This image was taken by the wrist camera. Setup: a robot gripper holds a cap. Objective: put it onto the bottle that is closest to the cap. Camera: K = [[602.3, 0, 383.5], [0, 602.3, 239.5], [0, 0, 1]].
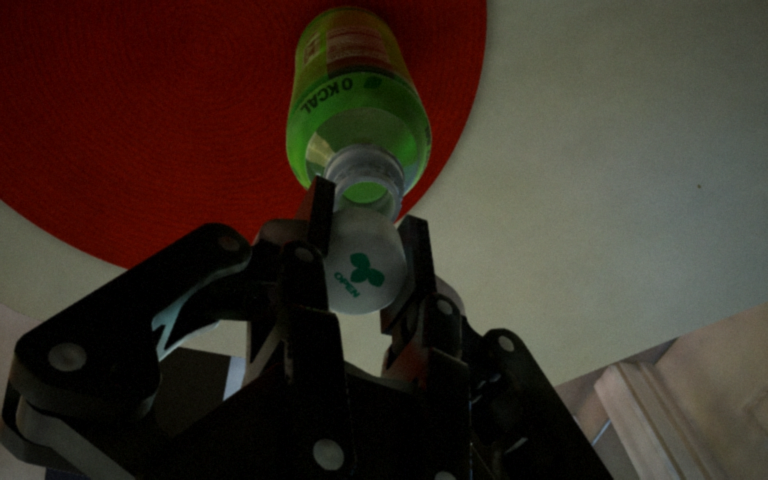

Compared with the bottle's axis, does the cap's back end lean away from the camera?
no

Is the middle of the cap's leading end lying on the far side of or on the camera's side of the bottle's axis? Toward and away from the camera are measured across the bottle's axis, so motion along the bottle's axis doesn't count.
camera's side

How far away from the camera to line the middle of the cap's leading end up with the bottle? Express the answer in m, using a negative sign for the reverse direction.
+0.004

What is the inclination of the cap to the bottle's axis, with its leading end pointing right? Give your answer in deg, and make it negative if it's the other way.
-1

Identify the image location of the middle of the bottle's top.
x=366, y=206

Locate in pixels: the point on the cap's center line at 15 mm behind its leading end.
x=357, y=272

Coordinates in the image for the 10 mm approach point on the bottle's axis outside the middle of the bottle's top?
x=368, y=220

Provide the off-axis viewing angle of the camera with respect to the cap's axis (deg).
30°

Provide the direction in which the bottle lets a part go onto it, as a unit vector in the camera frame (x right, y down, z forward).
[-0.09, -0.53, 0.85]

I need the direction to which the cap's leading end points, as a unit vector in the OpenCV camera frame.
[-0.10, -0.48, 0.87]

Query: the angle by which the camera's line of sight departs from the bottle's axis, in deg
29°

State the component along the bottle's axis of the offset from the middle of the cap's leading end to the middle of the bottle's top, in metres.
0.033 m

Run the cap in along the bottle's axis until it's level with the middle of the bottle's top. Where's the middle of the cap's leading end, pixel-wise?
x=350, y=198

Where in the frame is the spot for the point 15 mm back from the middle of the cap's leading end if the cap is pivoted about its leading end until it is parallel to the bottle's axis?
x=356, y=274
